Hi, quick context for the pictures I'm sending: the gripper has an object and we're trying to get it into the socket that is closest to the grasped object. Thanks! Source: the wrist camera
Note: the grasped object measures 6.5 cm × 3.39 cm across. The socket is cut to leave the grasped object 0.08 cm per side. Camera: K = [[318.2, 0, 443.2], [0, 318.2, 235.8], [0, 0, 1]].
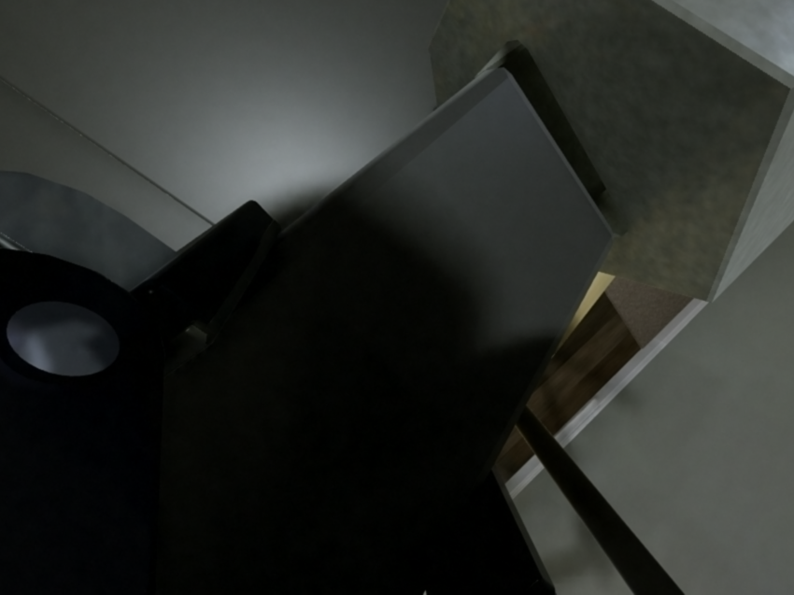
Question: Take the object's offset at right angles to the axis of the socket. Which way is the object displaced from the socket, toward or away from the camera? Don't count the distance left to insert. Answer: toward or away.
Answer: away
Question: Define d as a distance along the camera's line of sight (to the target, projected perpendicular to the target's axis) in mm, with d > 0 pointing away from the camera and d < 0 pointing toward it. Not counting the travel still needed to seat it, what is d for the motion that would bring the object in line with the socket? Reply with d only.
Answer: -2.3
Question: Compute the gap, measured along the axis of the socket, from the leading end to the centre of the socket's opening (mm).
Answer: 6.7
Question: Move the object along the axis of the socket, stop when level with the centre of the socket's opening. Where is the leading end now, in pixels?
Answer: (543, 158)
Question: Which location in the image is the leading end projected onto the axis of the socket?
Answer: (529, 166)
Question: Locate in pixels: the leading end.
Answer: (528, 170)
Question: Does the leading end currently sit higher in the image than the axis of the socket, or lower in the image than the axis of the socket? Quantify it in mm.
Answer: 0.8 mm lower
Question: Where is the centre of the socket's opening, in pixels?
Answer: (544, 154)
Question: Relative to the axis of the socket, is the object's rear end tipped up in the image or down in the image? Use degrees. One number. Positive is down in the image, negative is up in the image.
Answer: 8
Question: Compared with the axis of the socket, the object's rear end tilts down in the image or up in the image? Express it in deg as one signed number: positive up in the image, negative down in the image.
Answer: -8
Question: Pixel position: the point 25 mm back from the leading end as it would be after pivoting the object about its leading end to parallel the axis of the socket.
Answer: (471, 216)
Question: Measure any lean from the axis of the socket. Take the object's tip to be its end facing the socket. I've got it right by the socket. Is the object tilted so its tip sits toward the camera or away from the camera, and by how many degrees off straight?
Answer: Tip away from the camera, 18°
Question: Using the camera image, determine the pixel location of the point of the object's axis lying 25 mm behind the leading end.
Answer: (487, 218)
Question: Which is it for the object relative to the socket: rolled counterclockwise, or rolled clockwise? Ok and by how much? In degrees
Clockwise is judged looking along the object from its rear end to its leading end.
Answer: 0°
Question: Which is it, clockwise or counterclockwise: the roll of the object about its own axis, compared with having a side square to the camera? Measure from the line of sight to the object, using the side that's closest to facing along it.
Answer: clockwise
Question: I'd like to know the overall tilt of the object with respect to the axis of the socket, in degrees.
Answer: 20
